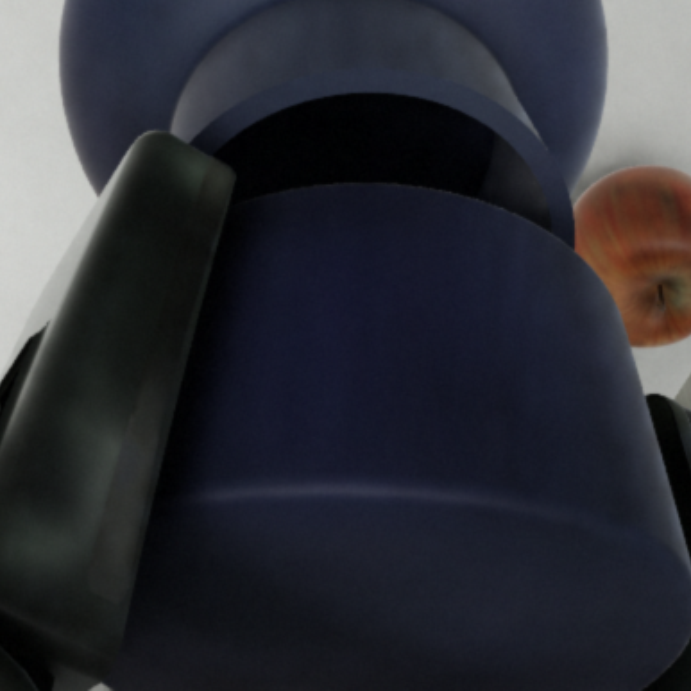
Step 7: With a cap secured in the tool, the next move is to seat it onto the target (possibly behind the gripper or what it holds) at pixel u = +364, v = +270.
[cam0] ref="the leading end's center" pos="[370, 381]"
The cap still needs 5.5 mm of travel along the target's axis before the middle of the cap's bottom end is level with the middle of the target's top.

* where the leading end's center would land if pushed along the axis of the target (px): [365, 341]

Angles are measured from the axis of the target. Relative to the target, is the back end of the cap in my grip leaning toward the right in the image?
No

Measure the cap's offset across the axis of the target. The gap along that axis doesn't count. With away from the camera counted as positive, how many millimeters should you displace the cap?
-8 mm

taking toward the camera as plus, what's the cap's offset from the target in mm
-8 mm

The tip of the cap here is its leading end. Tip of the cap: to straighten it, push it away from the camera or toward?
Away
